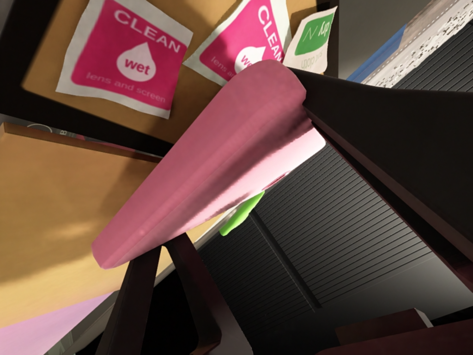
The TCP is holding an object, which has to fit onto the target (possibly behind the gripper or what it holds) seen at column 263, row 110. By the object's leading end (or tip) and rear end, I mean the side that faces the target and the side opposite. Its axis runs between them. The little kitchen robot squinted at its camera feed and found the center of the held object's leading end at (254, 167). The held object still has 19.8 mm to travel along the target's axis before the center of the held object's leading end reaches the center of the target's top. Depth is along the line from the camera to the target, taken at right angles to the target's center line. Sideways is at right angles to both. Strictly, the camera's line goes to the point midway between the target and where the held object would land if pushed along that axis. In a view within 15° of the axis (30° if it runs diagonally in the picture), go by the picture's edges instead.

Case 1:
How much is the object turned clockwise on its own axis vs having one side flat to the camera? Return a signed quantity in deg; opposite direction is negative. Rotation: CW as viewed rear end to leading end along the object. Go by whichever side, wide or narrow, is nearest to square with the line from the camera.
-19
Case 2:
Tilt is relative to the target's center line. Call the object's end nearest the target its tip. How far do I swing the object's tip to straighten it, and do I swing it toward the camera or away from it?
10°, away from the camera
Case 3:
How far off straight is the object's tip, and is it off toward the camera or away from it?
10°, toward the camera
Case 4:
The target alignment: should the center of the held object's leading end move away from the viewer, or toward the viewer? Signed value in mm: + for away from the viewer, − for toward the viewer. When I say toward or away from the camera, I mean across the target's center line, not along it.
-9.7
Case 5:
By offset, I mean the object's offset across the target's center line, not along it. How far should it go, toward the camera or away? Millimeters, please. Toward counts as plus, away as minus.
+9.7 mm
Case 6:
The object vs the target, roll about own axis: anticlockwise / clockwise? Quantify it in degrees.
7 deg anticlockwise
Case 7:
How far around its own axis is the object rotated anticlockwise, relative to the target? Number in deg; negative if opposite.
7
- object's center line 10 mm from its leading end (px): (263, 180)
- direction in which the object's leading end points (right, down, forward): [-0.56, -0.81, 0.20]
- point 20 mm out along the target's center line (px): (285, 133)
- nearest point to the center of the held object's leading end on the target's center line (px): (285, 132)
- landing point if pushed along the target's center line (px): (237, 145)
